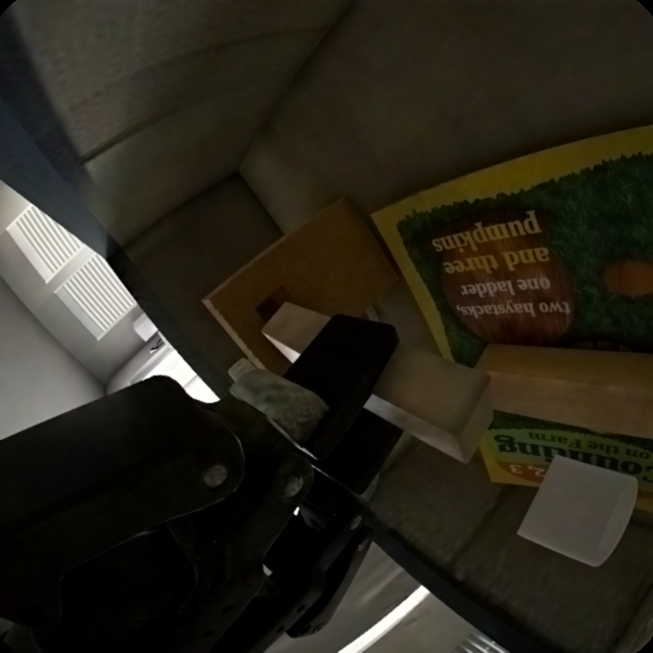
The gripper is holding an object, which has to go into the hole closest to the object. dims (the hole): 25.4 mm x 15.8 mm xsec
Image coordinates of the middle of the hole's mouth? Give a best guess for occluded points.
[286, 319]

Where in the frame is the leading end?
[290, 335]

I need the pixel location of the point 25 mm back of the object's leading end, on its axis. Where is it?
[333, 356]

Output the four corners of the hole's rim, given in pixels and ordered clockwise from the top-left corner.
[254, 308], [283, 284], [317, 330], [291, 354]

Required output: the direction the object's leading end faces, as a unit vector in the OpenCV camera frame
[-0.65, -0.26, 0.71]

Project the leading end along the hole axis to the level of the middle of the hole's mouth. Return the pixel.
[281, 332]

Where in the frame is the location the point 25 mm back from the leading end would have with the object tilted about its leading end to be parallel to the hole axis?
[318, 343]

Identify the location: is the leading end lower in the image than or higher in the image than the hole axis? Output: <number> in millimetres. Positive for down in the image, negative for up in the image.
5.7

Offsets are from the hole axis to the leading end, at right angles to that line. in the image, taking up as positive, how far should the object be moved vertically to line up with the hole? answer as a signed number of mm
+5.7 mm

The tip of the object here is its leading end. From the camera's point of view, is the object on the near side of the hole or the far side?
The near side.

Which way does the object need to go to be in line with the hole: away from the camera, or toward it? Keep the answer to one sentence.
It needs to go away from the camera.

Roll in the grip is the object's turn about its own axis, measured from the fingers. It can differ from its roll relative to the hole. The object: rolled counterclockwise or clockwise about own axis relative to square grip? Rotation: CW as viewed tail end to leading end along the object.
counterclockwise

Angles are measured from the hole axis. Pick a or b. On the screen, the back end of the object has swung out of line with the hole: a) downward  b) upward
a

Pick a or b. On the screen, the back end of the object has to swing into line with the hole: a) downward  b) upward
b

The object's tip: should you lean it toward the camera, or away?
away

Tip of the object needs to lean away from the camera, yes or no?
Yes

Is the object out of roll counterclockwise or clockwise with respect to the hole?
counterclockwise

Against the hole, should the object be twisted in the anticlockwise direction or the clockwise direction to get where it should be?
clockwise

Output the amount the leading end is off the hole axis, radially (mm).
5.8
